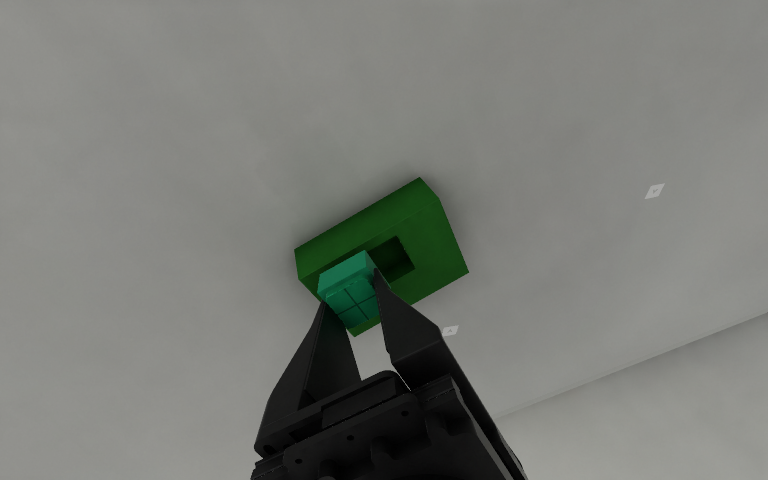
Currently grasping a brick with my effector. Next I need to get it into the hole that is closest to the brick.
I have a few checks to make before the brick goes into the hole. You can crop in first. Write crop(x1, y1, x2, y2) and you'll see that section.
crop(250, 150, 480, 380)
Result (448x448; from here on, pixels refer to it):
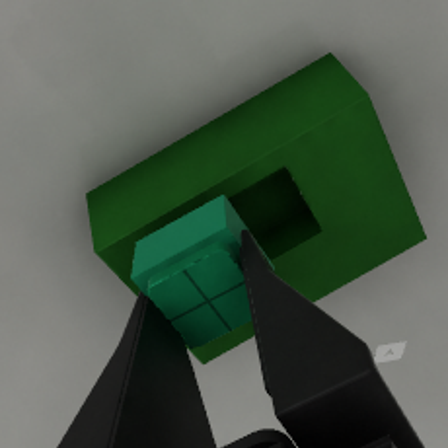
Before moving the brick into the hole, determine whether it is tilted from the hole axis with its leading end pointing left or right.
right
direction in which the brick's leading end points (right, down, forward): [-0.09, -0.45, 0.89]
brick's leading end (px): (206, 254)
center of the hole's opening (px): (260, 225)
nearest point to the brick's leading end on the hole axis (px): (270, 246)
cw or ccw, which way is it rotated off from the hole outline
ccw
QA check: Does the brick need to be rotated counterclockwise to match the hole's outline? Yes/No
No
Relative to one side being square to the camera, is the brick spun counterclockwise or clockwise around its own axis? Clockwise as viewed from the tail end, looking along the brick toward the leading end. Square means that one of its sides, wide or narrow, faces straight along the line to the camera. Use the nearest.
counterclockwise
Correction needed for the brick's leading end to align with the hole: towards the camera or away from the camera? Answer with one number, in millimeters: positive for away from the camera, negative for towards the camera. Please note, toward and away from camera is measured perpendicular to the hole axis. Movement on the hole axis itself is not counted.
+7.7
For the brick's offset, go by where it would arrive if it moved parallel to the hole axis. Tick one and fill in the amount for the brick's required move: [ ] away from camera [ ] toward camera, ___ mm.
Away from camera, 7.7 mm
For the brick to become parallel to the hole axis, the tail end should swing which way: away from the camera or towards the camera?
away
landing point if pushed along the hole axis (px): (198, 232)
